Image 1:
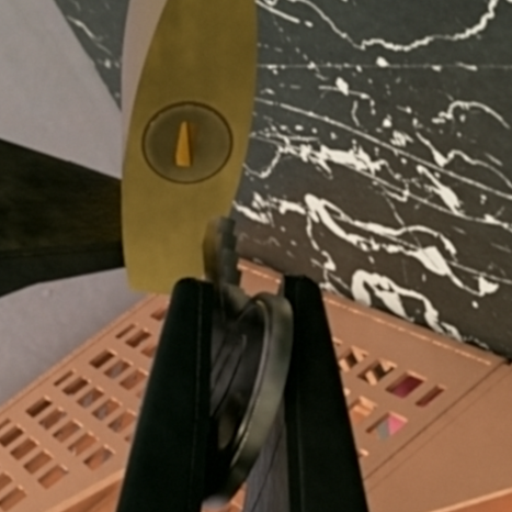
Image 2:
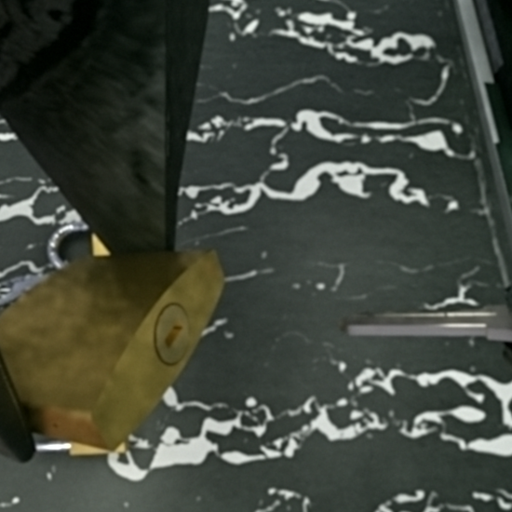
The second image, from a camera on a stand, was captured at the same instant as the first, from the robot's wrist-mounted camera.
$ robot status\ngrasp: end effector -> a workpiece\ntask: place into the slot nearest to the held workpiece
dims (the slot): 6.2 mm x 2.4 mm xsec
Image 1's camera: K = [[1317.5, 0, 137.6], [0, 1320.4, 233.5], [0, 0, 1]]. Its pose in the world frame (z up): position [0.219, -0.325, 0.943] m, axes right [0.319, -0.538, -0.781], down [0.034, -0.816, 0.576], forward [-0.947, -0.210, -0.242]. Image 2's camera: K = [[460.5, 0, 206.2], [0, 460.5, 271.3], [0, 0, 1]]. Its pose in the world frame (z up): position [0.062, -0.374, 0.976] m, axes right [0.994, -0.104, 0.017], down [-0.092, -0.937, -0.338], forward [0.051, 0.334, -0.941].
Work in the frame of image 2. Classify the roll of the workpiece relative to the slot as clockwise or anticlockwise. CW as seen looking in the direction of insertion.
clockwise

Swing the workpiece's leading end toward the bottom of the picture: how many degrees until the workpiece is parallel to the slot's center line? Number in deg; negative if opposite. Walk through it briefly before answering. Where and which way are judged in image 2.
Leading end at [340, 324]
20 mm back along its center line: [479, 323]
If it were straight, that would be at [479, 329]
The difference has a component of 6.2 px toward the top of the picture
At about 6.93 px/mm, that's 6.2 / 6.93 = 0.9 mm
Its rear end leans asin(0.9 / 20) = 3° that way, so its leading end points toward the bottom of the picture
Answer: -3

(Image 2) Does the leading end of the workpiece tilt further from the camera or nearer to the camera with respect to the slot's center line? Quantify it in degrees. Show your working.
If it were straight, the workpiece would be seen about 76° from end-on
It's seen about 78° from end-on
Its rear end leans 78 - 76 = 2° further from the camera, so its leading end points nearer to the camera
Answer: nearer, 2°

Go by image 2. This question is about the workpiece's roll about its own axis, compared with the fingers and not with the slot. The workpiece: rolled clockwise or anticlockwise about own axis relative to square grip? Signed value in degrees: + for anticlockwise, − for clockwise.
-12

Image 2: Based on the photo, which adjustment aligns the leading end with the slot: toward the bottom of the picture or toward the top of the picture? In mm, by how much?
down, 3.0 mm

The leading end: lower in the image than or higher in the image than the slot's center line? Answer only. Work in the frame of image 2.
higher

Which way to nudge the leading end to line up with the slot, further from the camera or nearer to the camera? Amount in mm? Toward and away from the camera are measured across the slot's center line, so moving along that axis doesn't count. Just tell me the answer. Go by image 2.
nearer, 4.5 mm

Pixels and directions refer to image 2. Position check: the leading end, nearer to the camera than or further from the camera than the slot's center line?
further

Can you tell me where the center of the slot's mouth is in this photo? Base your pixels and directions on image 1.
[187, 144]

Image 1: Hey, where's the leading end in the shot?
[215, 225]

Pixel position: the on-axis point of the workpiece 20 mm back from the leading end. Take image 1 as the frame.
[225, 323]

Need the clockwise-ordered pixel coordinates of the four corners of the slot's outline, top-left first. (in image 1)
[181, 121], [200, 123], [192, 166], [174, 164]

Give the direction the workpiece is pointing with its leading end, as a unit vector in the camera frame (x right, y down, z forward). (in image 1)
[0.00, -0.46, 0.89]

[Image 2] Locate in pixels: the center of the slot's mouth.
[173, 334]

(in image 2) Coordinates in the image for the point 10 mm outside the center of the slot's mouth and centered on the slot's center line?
[220, 336]

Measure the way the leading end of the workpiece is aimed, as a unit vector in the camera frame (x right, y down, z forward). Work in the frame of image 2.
[-0.88, 0.06, 0.47]

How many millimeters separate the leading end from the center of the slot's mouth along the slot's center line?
30.1 mm

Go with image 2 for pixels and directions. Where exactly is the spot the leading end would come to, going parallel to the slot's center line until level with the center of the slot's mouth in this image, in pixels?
[187, 319]

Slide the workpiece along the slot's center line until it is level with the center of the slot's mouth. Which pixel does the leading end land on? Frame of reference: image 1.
[199, 107]

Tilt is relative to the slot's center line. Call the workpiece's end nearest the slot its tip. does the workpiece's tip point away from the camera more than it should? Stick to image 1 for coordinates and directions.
yes

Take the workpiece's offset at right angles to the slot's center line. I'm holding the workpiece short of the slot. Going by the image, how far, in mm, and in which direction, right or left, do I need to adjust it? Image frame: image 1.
2.1 mm, left

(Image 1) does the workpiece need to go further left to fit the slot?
yes
